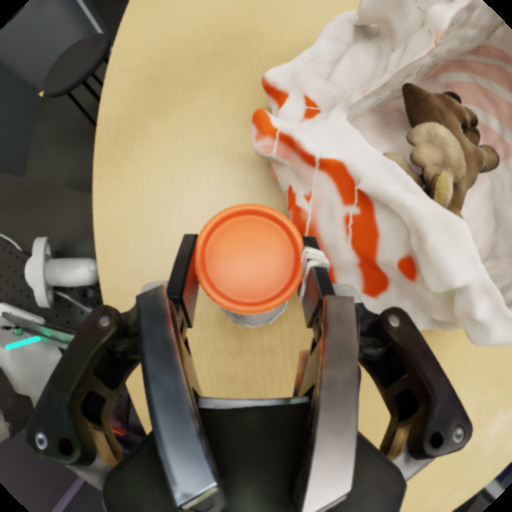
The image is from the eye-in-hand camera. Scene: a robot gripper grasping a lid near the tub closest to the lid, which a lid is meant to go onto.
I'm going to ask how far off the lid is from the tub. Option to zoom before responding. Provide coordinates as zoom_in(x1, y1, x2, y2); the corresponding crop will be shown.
zoom_in(170, 130, 430, 390)
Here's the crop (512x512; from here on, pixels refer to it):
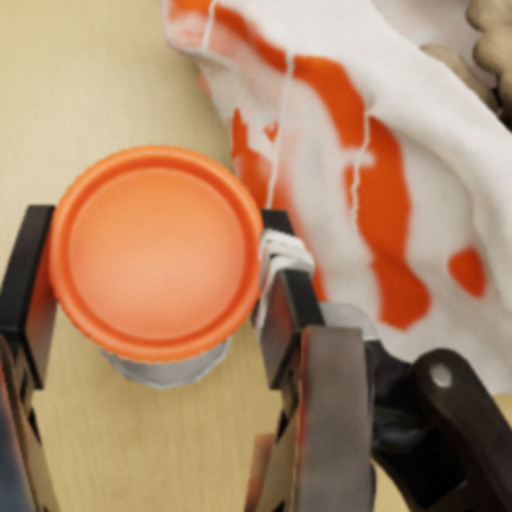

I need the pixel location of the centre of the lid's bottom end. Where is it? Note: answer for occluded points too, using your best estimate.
x=156, y=256

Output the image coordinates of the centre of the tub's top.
x=164, y=319

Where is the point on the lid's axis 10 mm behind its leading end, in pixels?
x=158, y=245

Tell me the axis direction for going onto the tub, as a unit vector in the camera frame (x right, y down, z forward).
[-0.02, 0.01, 1.00]

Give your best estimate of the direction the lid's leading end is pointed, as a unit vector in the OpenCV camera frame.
[-0.05, 0.25, 0.97]

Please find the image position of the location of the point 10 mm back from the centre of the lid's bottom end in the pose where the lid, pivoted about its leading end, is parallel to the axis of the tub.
x=156, y=256

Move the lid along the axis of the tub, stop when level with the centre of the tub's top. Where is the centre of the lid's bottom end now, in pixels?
x=158, y=255

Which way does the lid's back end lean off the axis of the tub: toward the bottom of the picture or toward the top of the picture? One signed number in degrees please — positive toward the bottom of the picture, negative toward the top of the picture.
-14

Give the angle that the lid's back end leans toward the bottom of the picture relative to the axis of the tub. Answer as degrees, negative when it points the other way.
-14

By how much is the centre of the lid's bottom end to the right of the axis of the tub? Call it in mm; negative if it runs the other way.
-2

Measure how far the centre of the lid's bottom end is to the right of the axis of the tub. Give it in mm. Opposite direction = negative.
-2

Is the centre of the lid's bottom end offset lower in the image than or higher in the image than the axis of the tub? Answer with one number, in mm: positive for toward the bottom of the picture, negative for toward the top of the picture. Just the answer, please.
-20

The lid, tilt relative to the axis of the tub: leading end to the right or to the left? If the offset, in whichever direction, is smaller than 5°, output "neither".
neither
